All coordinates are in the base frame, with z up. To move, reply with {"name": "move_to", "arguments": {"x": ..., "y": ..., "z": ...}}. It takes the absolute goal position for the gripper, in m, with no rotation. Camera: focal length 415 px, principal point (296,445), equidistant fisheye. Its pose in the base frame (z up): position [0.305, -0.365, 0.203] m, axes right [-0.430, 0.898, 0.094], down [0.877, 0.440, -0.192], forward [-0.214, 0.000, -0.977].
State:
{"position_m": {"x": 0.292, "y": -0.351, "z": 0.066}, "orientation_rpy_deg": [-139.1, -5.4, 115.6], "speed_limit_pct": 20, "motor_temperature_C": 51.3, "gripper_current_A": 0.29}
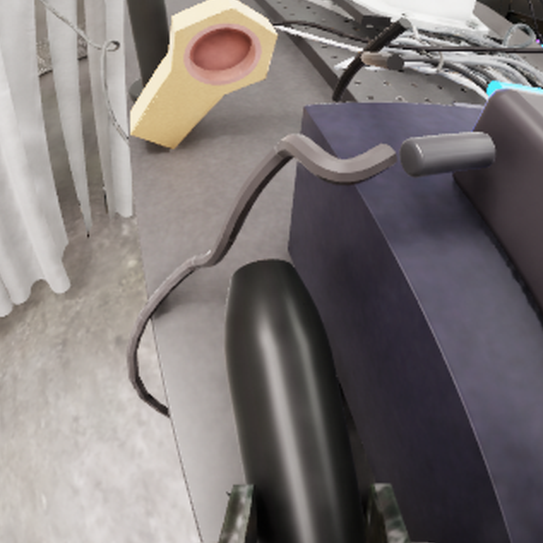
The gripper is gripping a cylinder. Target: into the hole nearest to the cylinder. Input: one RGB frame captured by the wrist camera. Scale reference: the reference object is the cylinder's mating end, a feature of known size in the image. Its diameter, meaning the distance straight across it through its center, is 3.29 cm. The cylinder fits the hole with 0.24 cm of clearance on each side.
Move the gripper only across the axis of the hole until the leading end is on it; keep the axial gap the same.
{"name": "move_to", "arguments": {"x": 0.288, "y": -0.346, "z": 0.086}}

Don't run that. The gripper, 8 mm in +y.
{"name": "move_to", "arguments": {"x": 0.292, "y": -0.343, "z": 0.066}}
